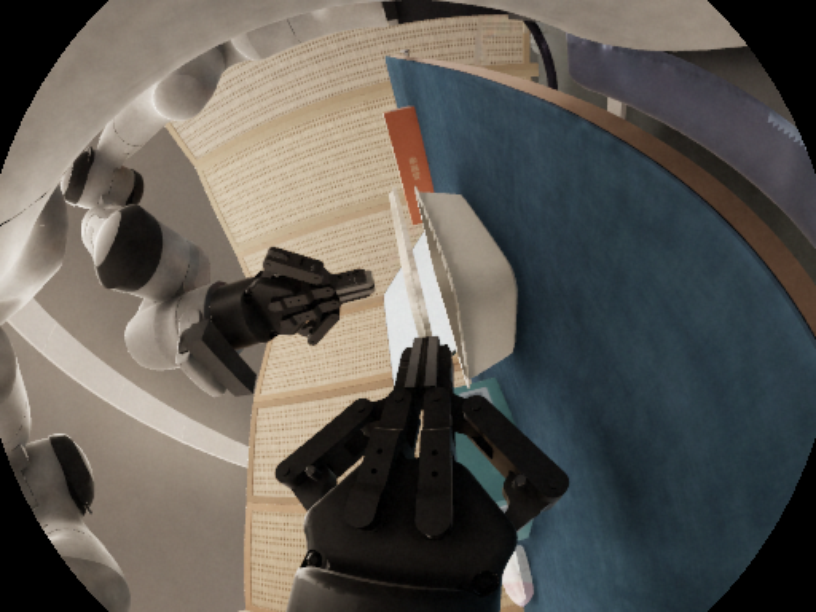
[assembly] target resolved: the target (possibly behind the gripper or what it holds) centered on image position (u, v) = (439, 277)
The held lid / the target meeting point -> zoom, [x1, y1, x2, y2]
[210, 150, 550, 490]
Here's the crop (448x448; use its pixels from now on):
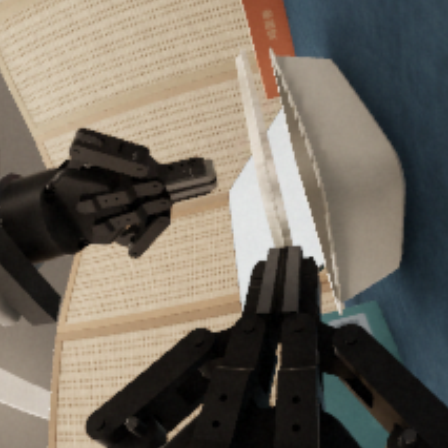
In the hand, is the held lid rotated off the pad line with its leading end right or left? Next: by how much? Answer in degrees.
Hard to tell from this view: probably between 50.0° right and 89.0° right. A closer look or another angle would help.
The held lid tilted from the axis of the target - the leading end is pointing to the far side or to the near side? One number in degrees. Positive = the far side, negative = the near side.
1.2
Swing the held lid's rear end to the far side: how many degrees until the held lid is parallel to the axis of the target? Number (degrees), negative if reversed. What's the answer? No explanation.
1.2
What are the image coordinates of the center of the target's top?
(302,168)
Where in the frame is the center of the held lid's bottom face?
(275,172)
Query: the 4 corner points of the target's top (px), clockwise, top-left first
(265,38), (322,182), (342,331), (294,162)
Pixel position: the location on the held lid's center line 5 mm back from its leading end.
(267,174)
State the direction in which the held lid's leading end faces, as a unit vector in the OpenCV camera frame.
[0.97, -0.23, -0.05]
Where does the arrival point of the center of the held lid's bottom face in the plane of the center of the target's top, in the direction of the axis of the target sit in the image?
(303,165)
